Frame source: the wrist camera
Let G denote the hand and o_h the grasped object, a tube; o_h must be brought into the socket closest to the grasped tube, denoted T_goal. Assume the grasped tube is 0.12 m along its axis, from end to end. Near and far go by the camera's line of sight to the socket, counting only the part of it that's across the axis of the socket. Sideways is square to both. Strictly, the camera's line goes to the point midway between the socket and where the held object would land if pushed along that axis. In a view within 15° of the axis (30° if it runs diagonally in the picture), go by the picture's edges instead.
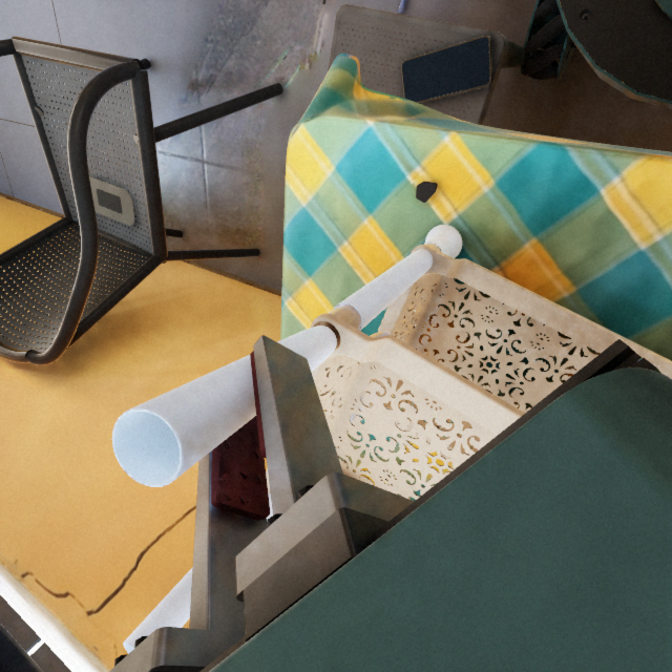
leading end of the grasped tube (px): (321, 341)
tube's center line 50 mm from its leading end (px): (279, 366)
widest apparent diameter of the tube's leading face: 32 px
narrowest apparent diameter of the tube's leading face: 29 px
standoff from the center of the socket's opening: 5.1 mm
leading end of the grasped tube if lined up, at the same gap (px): (320, 340)
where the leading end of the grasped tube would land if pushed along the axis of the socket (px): (327, 336)
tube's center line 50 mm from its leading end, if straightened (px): (254, 394)
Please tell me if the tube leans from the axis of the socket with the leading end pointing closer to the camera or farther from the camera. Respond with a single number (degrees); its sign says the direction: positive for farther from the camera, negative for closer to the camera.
21
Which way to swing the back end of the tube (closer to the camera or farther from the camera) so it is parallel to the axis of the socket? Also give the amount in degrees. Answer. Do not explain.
farther, 21°
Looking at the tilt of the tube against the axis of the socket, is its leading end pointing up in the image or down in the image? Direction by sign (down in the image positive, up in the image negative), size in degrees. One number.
2
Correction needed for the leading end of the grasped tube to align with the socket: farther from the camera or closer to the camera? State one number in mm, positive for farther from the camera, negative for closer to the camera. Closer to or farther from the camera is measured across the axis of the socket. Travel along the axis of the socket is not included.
0.4
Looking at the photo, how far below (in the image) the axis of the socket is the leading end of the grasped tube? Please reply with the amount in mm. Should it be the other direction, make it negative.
0.5
